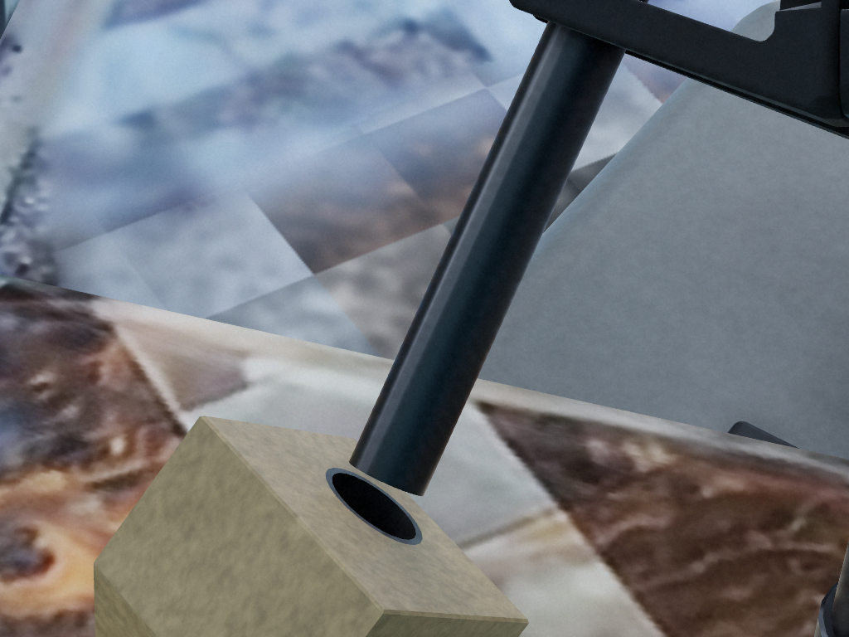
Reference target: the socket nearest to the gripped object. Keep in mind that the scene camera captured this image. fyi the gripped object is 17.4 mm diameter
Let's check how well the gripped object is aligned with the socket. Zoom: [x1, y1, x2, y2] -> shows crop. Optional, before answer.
[260, 160, 670, 570]
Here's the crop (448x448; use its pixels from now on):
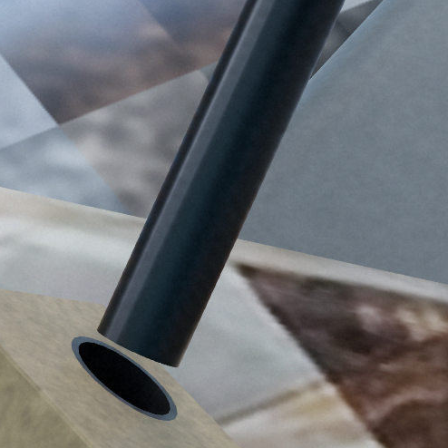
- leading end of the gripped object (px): (137, 348)
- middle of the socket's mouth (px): (124, 378)
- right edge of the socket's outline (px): (169, 412)
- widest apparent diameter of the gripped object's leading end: 90 px
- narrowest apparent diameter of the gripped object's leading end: 11 px
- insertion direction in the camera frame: [-0.58, 0.78, 0.26]
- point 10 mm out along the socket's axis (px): (154, 338)
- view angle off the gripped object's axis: 83°
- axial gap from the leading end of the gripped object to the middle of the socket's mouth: 5.2 mm
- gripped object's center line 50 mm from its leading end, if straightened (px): (288, 148)
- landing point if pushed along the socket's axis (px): (122, 368)
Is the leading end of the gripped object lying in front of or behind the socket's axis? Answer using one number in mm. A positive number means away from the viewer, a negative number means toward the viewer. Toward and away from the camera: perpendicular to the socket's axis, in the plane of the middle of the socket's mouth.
4.2
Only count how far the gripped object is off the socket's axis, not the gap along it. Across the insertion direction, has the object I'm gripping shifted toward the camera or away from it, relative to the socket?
It has shifted away from the camera.
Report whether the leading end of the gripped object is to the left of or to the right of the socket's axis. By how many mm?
left, 1.4 mm
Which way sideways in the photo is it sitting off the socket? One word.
left
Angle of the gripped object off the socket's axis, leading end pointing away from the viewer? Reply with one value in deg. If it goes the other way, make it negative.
-11
